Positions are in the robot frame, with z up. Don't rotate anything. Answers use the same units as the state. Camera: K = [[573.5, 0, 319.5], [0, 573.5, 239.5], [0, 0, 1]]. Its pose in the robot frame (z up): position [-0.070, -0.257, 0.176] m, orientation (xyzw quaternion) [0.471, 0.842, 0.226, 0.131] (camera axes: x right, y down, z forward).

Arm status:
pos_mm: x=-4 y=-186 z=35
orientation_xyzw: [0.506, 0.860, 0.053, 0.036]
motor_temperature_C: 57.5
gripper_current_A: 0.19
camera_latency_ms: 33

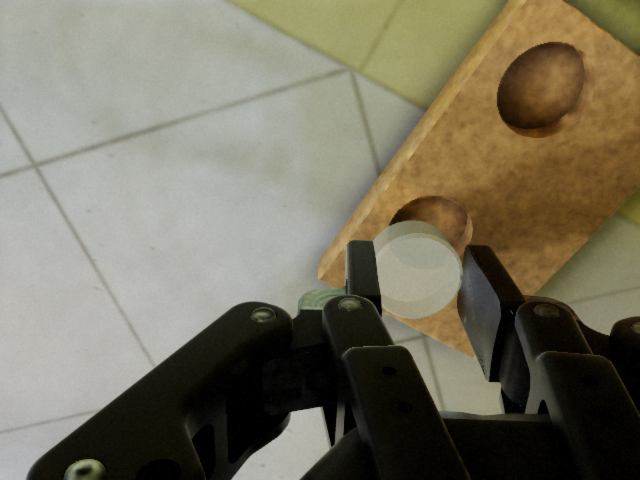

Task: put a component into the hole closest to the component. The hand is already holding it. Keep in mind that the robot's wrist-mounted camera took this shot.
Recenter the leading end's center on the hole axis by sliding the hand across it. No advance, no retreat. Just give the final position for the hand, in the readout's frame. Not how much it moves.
x=-10 y=-180 z=35
